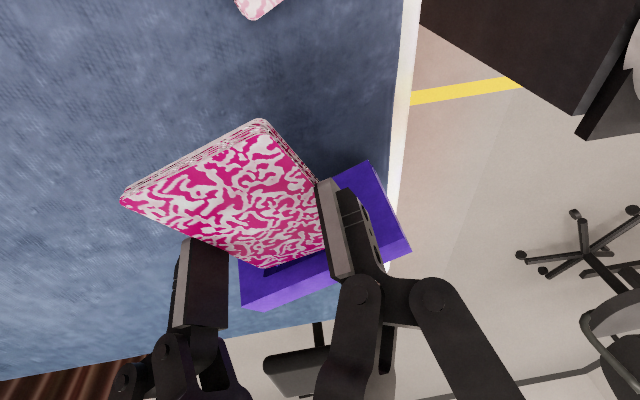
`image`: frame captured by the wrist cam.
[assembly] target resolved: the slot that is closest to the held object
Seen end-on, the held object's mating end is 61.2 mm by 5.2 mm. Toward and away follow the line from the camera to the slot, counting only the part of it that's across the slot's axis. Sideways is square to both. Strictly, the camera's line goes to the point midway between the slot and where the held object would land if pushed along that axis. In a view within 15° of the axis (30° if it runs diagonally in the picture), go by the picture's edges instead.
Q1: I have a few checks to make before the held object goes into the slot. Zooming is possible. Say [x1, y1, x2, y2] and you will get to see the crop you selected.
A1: [200, 80, 510, 390]
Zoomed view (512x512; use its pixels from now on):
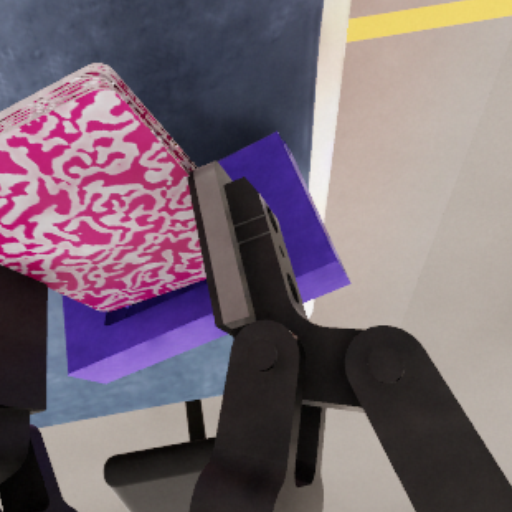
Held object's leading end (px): (182, 280)
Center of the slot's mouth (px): (182, 280)
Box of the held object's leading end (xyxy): [112, 245, 262, 312]
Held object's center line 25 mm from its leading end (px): (144, 255)
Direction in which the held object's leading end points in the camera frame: [0.42, 0.44, 0.79]
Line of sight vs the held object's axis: 32°
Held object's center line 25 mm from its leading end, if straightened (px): (143, 255)
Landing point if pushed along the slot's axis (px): (188, 284)
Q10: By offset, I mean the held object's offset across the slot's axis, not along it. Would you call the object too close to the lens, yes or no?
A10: Yes
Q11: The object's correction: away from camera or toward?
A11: Away from the camera.
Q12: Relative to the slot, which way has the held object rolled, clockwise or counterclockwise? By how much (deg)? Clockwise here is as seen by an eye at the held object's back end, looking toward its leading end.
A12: 4° clockwise
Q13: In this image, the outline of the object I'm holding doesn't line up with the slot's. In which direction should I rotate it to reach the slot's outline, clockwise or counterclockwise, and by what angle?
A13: Counterclockwise, 4°.
